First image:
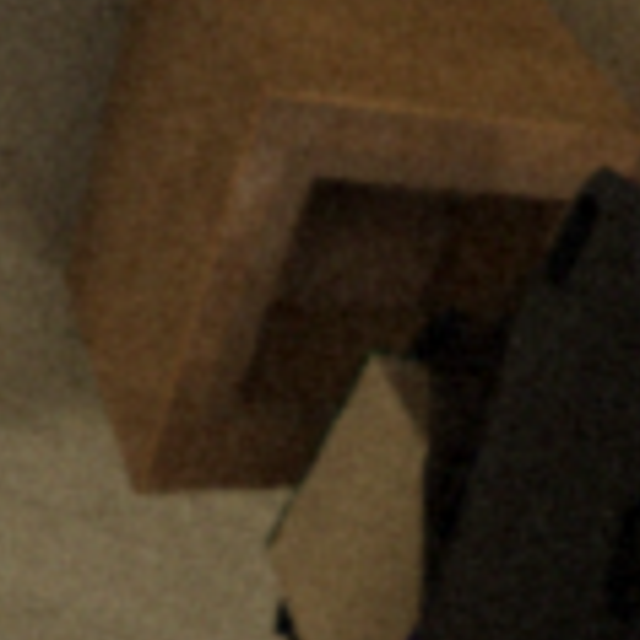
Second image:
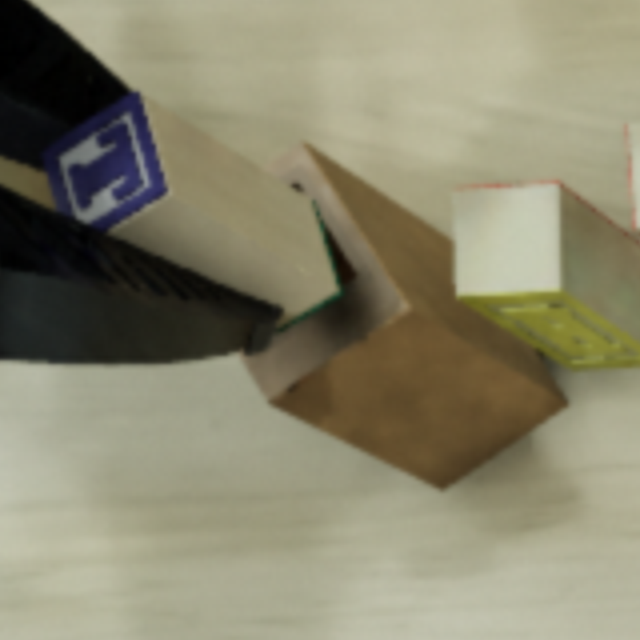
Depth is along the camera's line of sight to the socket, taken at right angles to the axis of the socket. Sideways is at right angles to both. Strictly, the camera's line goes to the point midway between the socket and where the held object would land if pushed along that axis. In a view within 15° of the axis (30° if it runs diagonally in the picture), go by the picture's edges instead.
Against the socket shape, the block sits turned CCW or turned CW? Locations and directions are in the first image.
CW
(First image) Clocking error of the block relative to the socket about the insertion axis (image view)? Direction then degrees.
CW 9.6 deg
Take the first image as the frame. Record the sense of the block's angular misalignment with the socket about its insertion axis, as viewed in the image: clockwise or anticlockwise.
clockwise
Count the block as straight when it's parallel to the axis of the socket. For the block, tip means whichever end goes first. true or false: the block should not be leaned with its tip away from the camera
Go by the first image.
true
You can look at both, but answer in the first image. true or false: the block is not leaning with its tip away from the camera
false
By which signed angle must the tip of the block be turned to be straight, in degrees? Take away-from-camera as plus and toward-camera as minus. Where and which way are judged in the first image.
-7.1°
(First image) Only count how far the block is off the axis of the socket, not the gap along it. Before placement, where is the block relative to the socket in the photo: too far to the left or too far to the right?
It's too far to the left.
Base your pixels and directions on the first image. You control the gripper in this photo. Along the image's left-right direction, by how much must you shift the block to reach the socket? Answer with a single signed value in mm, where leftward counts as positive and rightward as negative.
-6 mm
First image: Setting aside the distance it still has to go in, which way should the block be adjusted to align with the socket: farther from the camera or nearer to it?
Nearer
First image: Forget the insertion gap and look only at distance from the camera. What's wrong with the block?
Too far from the camera.
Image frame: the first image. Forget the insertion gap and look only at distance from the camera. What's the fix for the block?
Move it toward the camera.
